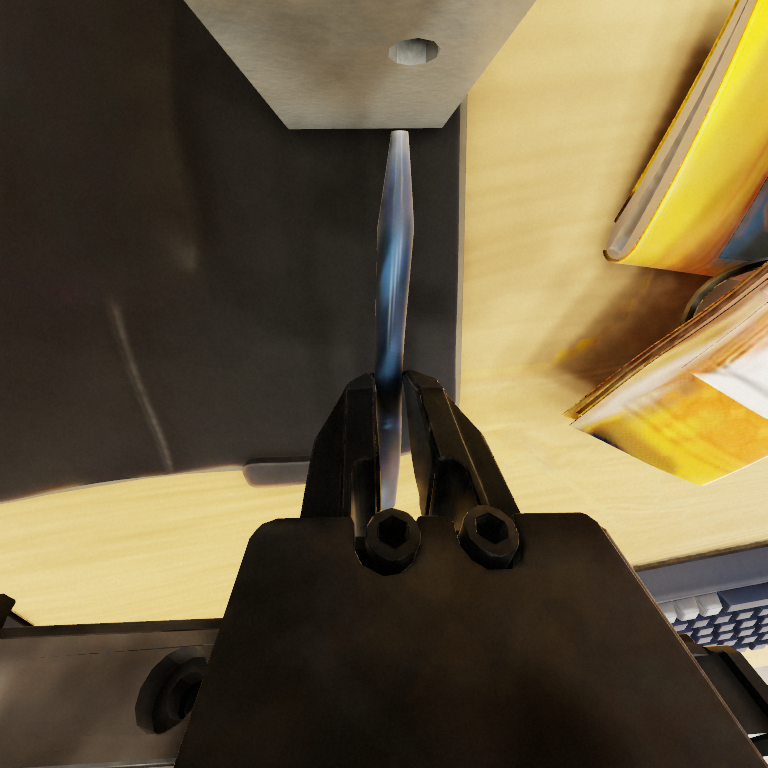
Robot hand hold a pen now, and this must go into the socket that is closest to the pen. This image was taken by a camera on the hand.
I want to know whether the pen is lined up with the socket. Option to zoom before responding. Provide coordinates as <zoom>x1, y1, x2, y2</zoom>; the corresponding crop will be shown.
<zoom>190, 0, 550, 360</zoom>
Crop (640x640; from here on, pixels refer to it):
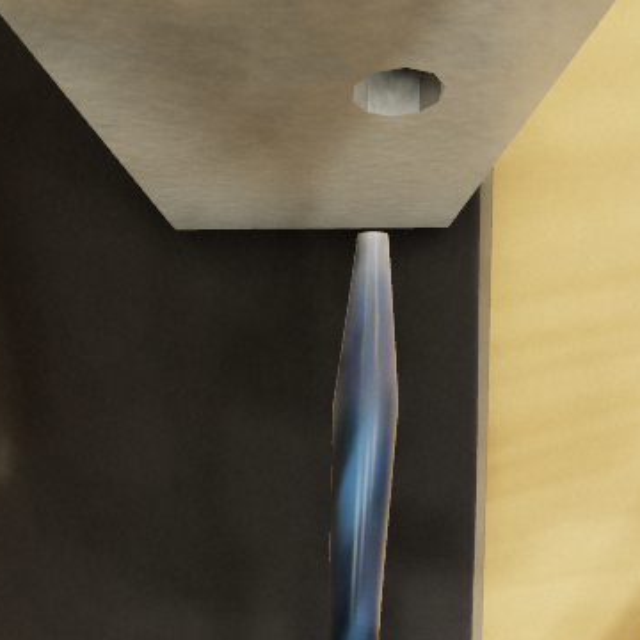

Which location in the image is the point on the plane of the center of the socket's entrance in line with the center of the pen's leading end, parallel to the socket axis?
[373, 95]

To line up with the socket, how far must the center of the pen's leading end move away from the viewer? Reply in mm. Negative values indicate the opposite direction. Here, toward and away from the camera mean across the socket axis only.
0

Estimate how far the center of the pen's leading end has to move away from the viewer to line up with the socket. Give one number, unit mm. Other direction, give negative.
0

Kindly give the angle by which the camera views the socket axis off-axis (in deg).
70

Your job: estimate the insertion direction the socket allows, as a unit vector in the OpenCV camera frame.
[-0.02, -0.88, -0.47]

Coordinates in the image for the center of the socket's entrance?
[398, 93]

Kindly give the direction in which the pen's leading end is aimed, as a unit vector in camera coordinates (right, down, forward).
[0.01, -0.84, -0.55]

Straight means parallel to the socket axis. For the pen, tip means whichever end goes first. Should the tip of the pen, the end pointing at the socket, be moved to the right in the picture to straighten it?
No

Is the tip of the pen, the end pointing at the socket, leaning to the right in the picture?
Yes

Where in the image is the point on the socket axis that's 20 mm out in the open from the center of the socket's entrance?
[393, 301]

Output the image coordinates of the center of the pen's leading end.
[372, 234]

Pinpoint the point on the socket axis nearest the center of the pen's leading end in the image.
[395, 233]

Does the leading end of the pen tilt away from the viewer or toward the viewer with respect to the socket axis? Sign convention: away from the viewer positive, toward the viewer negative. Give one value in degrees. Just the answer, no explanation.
-5

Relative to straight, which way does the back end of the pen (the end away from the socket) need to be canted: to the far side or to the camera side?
Camera side

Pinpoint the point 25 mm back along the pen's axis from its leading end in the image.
[366, 443]

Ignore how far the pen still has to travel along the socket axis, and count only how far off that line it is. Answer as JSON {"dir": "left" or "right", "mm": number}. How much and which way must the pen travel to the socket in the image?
{"dir": "right", "mm": 3}

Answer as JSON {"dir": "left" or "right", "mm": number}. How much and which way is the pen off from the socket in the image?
{"dir": "left", "mm": 3}

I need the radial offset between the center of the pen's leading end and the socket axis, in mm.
3
